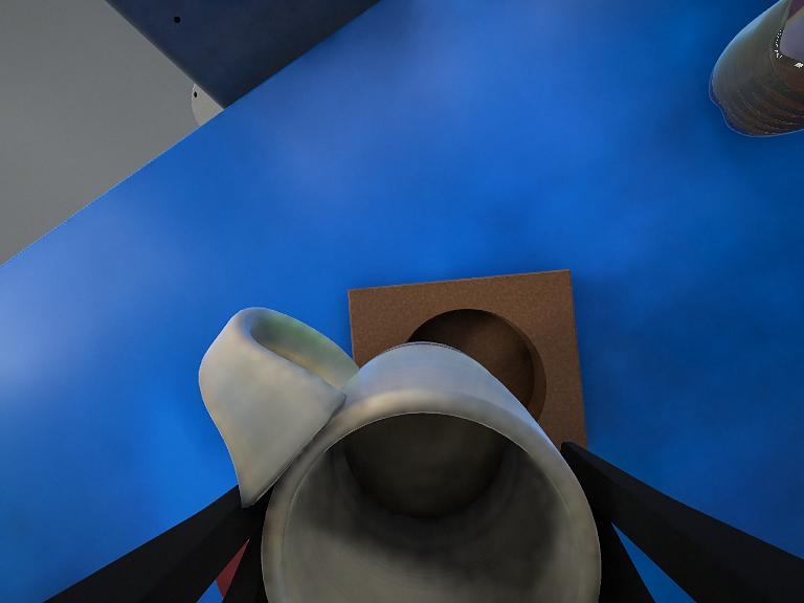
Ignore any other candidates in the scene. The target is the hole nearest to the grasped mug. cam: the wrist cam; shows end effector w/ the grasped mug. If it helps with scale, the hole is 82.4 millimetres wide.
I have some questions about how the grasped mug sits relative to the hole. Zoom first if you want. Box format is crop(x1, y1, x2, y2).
crop(250, 133, 720, 603)
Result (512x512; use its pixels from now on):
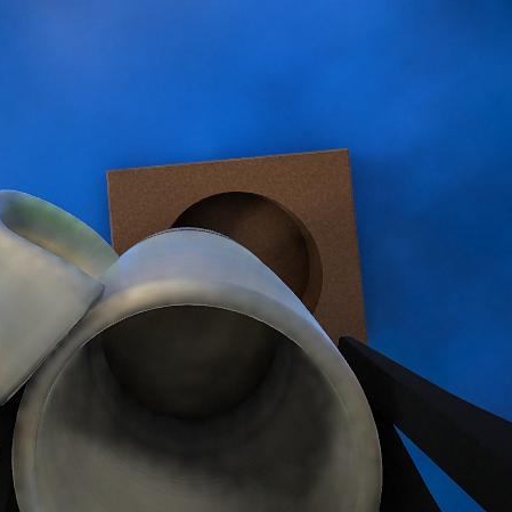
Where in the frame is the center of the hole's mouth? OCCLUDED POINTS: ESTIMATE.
[237, 273]
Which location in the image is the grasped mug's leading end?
[188, 315]
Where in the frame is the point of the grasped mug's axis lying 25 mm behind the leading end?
[189, 335]
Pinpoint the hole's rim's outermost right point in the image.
[322, 275]
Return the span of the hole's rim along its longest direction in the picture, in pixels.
168
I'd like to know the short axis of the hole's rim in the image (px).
161
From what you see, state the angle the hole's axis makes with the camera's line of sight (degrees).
12
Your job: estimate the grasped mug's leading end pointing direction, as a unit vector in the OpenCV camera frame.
[0.03, 0.04, 1.00]
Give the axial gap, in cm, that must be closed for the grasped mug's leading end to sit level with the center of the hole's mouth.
Hard to tell from nearly end-on: about 0.4 to 2.6 cm. A look from the side would help.
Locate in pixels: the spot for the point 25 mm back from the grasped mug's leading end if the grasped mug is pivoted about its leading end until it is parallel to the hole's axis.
[184, 335]
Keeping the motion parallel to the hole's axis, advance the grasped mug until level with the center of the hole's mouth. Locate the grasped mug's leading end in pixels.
[190, 302]
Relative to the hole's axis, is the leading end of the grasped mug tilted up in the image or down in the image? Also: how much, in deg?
1 deg down
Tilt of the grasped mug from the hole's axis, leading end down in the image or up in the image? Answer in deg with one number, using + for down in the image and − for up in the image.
+1
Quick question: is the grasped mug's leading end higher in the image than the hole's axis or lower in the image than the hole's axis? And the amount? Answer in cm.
1.5 cm lower
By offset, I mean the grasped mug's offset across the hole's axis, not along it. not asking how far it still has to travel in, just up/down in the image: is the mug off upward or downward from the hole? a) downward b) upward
a
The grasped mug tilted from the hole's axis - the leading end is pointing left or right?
left
